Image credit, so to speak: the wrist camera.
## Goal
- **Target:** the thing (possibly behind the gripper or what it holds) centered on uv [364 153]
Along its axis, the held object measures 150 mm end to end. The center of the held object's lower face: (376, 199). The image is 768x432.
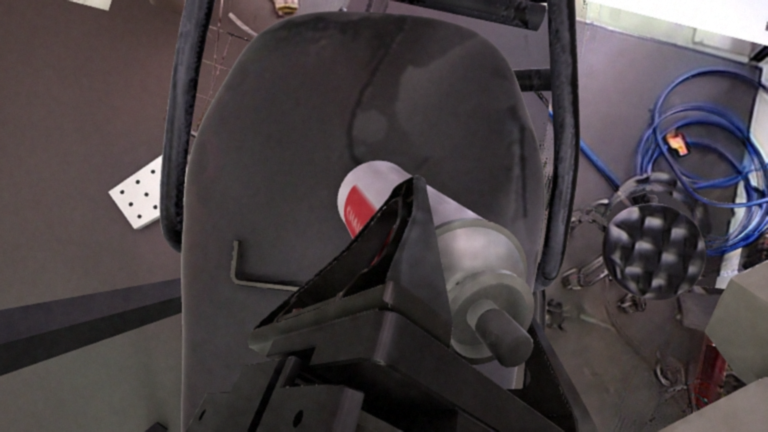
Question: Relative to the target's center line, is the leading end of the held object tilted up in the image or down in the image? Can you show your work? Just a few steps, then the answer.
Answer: Leading end at (376, 199)
50 mm back along its center line: (399, 224)
If it were straight, that would be at (373, 187)
The difference has a component of 35.9 px down in the image
At about 1.9 px/mm, that's 35.9 / 1.9 = 18.9 mm
Its top leans asin(18.9 / 50) = 22° that way, so its leading end points up in the image
Answer: Up

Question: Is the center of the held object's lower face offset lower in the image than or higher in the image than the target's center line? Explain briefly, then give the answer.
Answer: Leading end at (376, 199), target at (364, 153)
Gap along the axis ≈ 18.7 mm
Pushed straight on, it lands at (376, 202)
Its miss has a component of 49.1 px down in the image
Scale that way ≈ 1.37 px/mm
Offset = 49.1 / 1.37 = 35.8 mm
Answer: Lower

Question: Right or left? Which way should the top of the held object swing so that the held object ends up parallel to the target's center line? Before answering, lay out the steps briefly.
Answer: Leading end at (376, 199)
50 mm back along its center line: (399, 224)
If it were straight, that would be at (373, 187)
The difference has a component of 25.9 px right
At about 1.91 px/mm, that's 25.9 / 1.91 = 13.6 mm
Its top leans asin(13.6 / 50) = 16° that way, so its leading end points left
Answer: Left

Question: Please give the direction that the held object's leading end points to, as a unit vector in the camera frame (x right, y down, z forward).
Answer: [-0.27, -0.31, 0.91]

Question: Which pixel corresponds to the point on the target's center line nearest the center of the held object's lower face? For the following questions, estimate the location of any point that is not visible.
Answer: (362, 146)
